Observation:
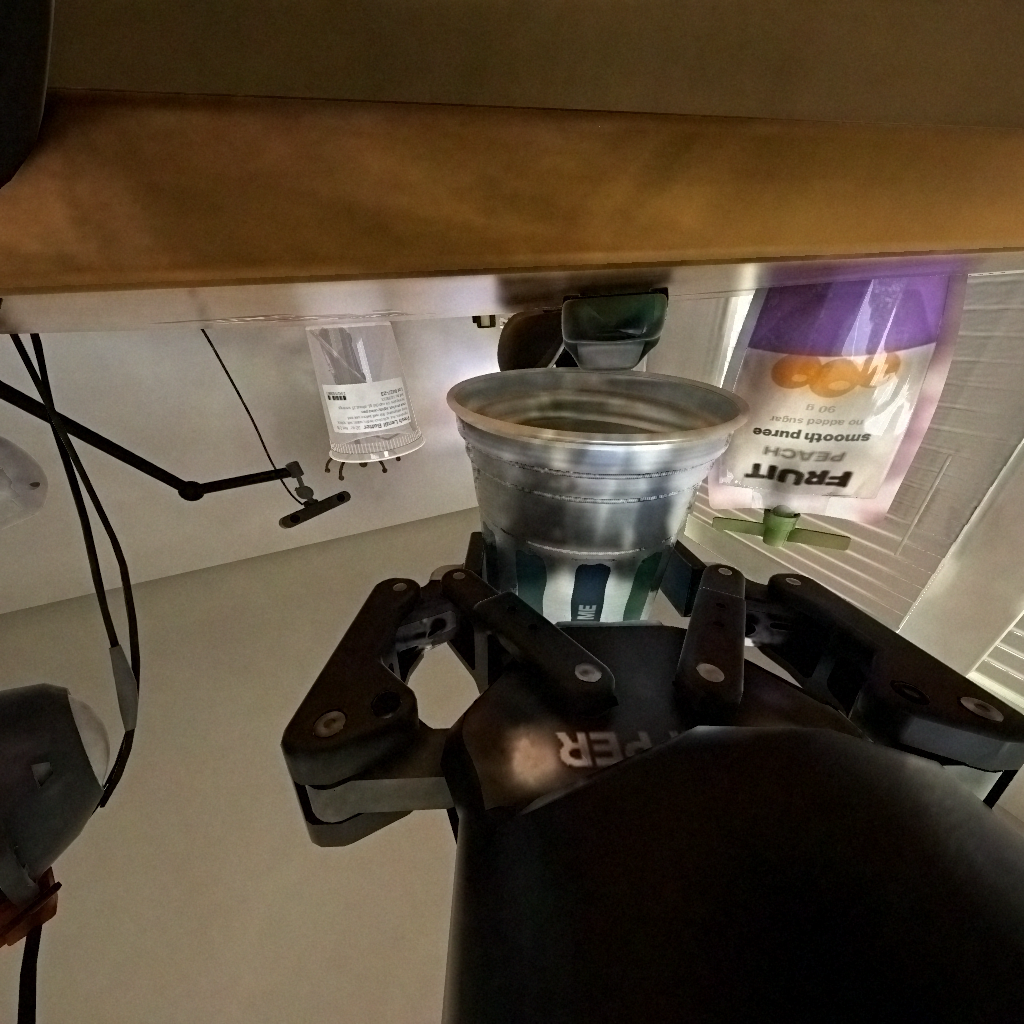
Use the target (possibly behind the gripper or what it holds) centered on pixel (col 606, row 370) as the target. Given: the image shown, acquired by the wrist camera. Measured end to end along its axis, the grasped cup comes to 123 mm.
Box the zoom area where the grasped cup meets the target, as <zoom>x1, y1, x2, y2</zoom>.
<zoom>390, 250, 870, 730</zoom>
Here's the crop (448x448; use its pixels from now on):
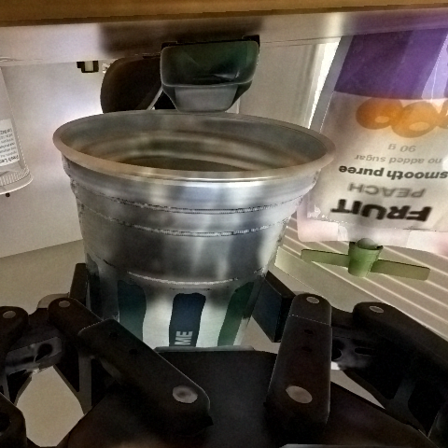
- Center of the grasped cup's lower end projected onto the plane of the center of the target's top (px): (186, 112)
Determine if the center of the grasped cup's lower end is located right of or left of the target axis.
Left
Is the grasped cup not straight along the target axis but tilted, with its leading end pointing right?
Yes
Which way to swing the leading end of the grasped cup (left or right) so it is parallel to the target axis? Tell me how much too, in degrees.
4.0° left
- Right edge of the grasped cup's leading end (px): (330, 137)
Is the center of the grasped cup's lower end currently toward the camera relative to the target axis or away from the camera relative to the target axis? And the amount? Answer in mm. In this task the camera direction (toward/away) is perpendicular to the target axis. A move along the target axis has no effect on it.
Hard to tell from this view: somewhere between 3.0 mm toward and 8.0 mm away. A closer look or another angle would help.
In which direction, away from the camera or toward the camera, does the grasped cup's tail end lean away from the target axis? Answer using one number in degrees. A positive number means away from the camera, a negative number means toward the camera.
1.3
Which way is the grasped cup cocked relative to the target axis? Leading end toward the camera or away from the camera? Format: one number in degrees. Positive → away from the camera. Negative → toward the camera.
-1.3
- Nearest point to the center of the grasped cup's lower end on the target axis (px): (201, 129)
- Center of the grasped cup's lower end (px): (185, 129)
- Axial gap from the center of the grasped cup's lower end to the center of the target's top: 5.9 mm
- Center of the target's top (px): (202, 112)
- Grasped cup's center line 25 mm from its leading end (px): (178, 194)
